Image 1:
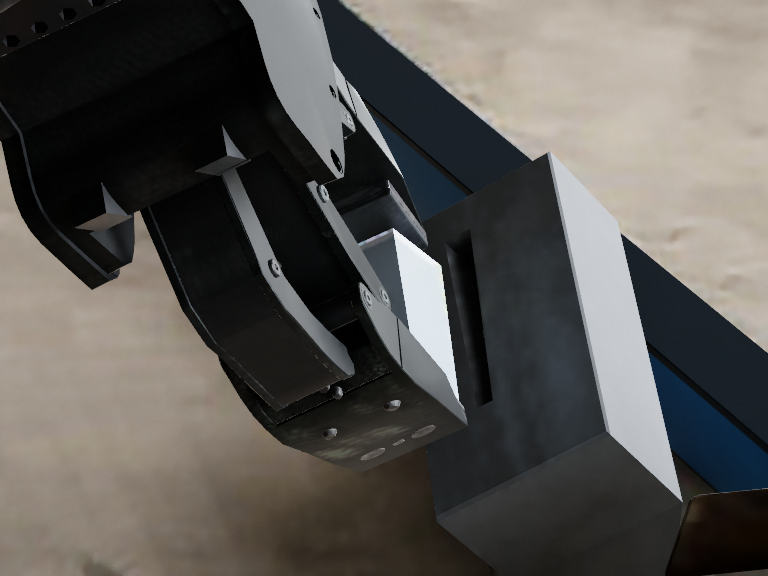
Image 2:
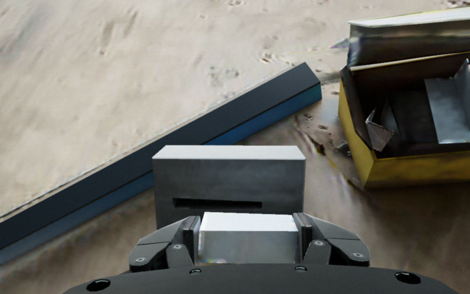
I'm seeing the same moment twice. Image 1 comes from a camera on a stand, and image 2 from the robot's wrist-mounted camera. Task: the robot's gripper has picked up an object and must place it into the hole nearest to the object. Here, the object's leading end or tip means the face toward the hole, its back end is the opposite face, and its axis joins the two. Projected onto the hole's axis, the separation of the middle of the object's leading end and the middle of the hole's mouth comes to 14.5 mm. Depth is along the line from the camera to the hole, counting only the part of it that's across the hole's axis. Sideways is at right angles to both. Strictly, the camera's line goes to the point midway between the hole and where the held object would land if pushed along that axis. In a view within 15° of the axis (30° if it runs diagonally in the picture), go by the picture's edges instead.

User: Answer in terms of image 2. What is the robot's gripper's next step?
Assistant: Move the object 18.1 mm left and 2.2 mm away from the camera. Then push it straight in.
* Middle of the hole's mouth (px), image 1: [473, 315]
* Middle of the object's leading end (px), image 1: [450, 342]
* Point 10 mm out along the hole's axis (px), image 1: [450, 294]
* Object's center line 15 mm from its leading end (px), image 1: [413, 308]
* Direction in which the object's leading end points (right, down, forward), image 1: [0.57, 0.52, 0.64]
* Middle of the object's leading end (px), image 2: [247, 214]
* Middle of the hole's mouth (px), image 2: [217, 203]
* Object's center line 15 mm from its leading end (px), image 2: [247, 227]
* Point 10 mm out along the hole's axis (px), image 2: [215, 210]
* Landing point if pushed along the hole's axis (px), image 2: [247, 203]
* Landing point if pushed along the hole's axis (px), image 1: [484, 373]
